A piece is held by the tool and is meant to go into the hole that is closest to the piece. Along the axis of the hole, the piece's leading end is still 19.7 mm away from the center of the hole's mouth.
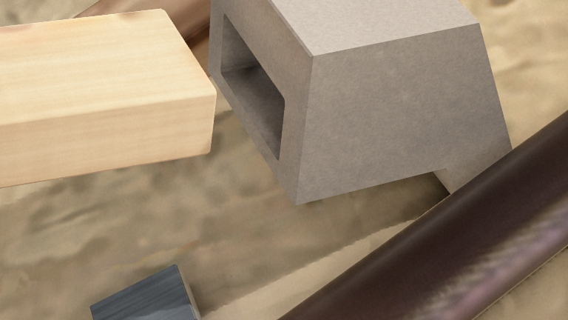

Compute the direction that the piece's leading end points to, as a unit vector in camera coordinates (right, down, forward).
[0.91, -0.16, 0.39]
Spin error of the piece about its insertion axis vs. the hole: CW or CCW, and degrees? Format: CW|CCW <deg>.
CCW 2
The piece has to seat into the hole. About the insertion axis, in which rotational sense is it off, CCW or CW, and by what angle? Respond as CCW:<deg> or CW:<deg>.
CCW:2
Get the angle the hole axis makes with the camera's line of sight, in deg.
70
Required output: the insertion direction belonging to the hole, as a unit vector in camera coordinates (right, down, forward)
[0.91, -0.21, 0.36]
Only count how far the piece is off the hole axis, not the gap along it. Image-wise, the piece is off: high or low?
High
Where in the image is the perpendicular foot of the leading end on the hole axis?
(191, 97)
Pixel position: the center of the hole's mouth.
(250, 85)
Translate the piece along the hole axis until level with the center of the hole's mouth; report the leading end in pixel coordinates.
(246, 67)
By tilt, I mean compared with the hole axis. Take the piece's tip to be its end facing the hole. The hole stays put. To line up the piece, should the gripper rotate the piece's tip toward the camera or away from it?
Rotate the tip 2° toward the camera.
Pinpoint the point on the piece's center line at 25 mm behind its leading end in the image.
(108, 89)
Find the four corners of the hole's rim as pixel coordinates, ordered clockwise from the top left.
(223, 11), (285, 100), (278, 162), (220, 72)
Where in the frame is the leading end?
(187, 79)
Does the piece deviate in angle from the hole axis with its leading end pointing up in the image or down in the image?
down
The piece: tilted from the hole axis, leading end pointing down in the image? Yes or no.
yes
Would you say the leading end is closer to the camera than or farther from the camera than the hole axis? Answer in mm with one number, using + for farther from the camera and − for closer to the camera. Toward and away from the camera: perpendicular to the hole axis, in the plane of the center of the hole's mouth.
1
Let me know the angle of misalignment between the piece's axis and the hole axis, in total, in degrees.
4
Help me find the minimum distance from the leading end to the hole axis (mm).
6
